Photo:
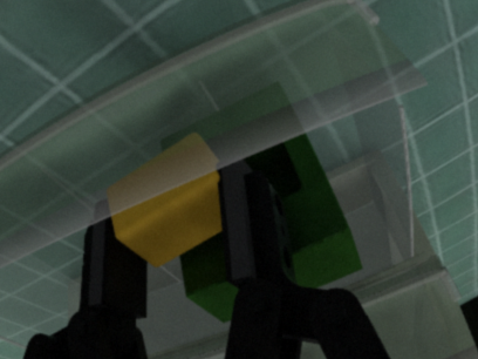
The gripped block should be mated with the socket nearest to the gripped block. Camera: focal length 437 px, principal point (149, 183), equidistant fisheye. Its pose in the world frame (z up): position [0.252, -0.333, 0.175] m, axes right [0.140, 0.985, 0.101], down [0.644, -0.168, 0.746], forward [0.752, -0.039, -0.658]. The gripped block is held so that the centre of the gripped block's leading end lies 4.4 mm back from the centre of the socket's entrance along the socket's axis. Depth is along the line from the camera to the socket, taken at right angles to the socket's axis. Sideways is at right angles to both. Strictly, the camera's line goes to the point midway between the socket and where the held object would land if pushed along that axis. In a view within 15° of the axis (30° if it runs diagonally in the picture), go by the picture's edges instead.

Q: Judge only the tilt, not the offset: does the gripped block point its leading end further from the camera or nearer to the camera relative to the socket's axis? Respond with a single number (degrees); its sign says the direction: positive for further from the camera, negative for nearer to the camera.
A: -1
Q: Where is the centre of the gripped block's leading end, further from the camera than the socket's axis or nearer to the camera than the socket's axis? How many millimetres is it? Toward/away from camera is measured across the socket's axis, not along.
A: Nearer, 1 mm
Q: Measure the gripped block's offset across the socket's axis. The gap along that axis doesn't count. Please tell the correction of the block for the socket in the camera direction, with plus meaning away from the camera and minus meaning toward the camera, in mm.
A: +1 mm
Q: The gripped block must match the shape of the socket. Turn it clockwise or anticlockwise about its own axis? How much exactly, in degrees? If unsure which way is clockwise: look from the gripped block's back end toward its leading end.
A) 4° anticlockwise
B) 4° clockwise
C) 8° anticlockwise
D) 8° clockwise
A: D
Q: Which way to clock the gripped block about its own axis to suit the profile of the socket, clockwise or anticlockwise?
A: Clockwise
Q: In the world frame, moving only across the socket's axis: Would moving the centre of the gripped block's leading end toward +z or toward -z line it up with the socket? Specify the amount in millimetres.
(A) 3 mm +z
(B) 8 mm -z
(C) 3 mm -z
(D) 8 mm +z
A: B
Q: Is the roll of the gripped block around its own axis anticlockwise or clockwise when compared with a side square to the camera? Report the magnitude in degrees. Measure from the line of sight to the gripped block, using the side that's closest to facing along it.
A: Clockwise, 19°
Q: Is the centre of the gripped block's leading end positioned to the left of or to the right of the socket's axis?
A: Left
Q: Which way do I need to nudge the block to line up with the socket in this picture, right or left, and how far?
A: Right, 21 mm
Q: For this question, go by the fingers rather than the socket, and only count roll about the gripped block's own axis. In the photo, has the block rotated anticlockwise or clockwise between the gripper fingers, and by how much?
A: It has rotated 19° anticlockwise between the fingers.
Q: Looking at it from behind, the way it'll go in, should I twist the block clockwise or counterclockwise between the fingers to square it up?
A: clockwise
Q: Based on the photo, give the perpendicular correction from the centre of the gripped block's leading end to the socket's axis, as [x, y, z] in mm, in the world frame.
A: [-7.8, 18.0, -8.0]
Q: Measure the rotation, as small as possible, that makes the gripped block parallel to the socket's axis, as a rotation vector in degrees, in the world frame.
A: [0, 1, -1]
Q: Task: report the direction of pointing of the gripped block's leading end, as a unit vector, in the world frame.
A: [0.91, 0.41, 0.01]
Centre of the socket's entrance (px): (244, 184)
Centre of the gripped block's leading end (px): (192, 219)
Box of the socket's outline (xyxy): [192, 139, 303, 232]
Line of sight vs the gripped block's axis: 41°
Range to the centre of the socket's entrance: 15.2 cm
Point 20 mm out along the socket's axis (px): (220, 151)
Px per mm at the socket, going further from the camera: 2.2
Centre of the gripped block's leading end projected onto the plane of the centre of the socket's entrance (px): (198, 225)
